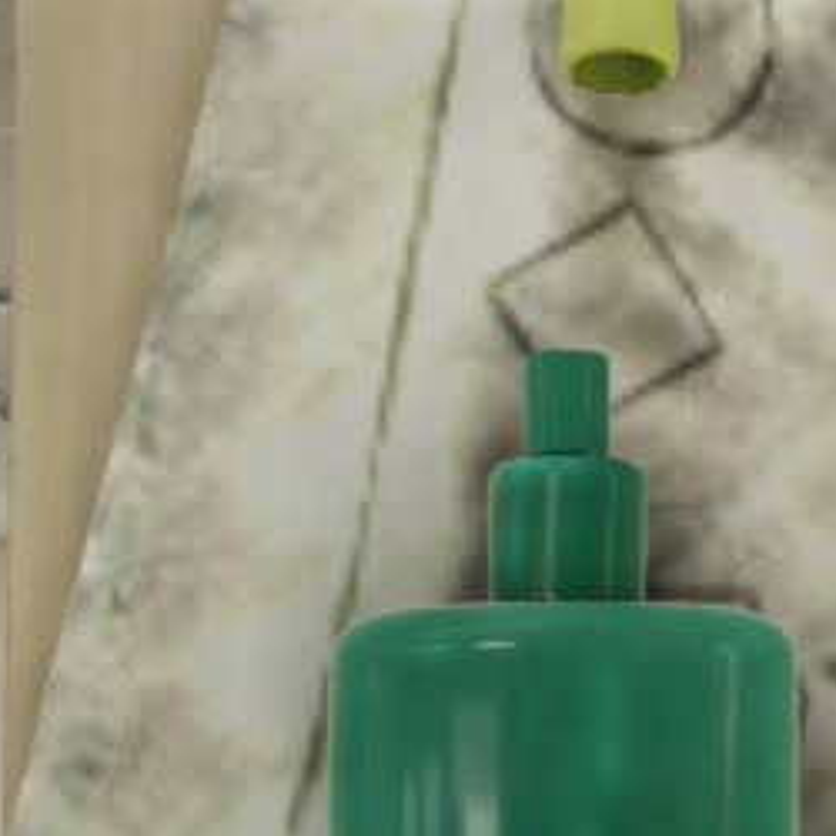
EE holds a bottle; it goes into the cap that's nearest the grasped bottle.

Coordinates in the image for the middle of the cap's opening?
[619, 73]
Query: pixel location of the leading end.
[567, 359]
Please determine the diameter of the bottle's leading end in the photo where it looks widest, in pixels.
86
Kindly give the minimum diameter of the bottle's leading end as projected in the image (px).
21
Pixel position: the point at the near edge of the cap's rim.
[620, 50]
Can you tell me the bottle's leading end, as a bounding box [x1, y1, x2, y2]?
[524, 349, 610, 369]
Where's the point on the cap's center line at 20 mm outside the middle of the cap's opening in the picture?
[618, 271]
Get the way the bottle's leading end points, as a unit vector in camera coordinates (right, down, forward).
[0.00, -1.00, 0.02]
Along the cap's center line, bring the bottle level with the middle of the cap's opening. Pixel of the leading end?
[569, 78]
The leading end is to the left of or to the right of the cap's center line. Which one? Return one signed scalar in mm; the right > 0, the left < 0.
-5.0
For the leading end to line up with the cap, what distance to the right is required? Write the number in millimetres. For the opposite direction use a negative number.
5.0
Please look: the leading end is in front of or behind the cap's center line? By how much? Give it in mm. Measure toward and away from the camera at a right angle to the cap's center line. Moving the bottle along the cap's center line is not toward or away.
1.6 mm behind
